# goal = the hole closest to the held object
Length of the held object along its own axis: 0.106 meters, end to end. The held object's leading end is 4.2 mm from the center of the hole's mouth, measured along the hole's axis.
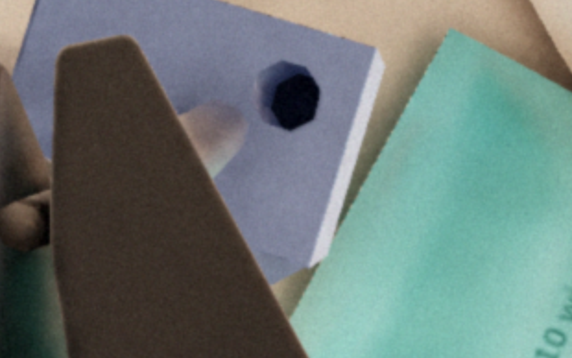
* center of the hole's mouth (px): (286, 95)
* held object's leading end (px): (219, 126)
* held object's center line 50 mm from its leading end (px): (162, 159)
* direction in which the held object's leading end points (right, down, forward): [0.08, -0.02, 1.00]
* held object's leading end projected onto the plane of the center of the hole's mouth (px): (223, 127)
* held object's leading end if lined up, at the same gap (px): (283, 94)
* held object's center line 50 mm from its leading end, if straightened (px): (149, 109)
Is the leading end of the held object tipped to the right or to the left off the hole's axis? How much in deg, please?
left, 1 deg
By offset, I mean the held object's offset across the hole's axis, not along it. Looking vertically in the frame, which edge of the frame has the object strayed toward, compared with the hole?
The bottom edge
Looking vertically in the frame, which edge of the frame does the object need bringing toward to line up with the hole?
The top edge
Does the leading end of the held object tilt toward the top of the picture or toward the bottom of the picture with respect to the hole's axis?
up
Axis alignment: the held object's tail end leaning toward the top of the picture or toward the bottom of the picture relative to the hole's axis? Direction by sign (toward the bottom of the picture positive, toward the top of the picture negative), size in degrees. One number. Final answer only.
4
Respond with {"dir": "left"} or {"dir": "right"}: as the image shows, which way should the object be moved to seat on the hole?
{"dir": "right"}
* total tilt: 4 deg
